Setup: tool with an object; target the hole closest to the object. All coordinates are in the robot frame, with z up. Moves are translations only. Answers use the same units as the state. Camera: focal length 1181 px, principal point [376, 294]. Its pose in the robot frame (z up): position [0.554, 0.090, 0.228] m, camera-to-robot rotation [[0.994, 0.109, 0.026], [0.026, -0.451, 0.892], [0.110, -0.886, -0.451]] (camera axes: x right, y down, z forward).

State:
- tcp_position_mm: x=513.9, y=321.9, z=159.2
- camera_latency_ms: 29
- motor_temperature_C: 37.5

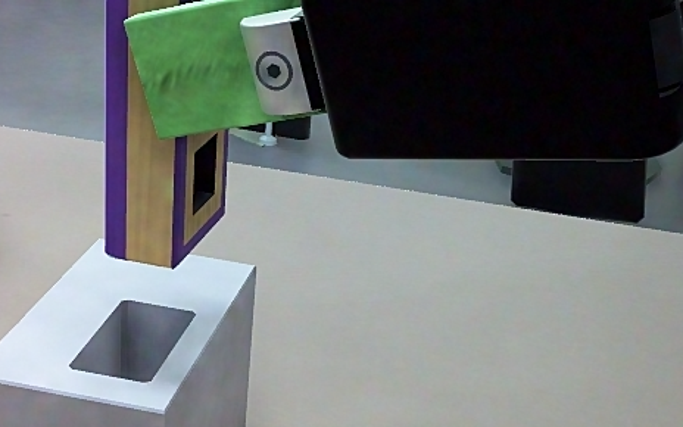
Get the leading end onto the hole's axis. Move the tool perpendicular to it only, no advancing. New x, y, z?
x=507.1, y=323.8, z=159.2
